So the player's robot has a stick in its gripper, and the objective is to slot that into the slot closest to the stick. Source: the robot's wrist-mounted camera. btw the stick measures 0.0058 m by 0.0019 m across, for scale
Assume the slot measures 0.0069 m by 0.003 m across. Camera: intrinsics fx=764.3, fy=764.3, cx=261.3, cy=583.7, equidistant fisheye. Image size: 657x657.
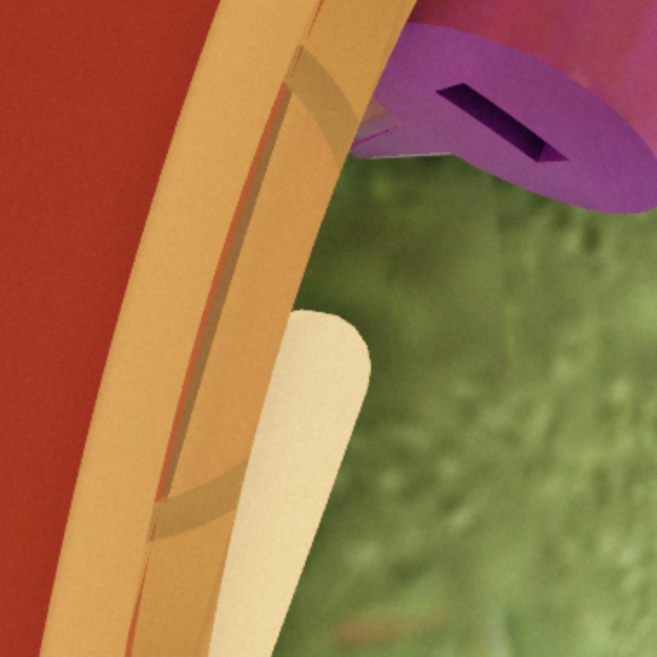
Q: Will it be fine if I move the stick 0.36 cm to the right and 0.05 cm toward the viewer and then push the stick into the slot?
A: Not yet. Swing the stick's back end 6.6 degrees to the left, pivoting on its leading end. Roll it 3.5 degrees anticlockwise, as seen from its back end. Then make that move, and slide it straight in.
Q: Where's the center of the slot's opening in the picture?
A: (503, 124)
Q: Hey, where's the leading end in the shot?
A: (328, 314)
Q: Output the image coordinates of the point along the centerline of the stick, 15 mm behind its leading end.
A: (234, 589)
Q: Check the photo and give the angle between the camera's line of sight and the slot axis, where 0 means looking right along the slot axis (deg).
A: 68.4 degrees
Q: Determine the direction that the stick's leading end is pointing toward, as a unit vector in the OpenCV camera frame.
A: [0.31, -0.90, -0.30]
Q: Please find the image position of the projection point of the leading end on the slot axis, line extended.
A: (394, 345)
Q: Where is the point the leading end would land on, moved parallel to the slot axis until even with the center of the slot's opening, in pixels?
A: (436, 96)
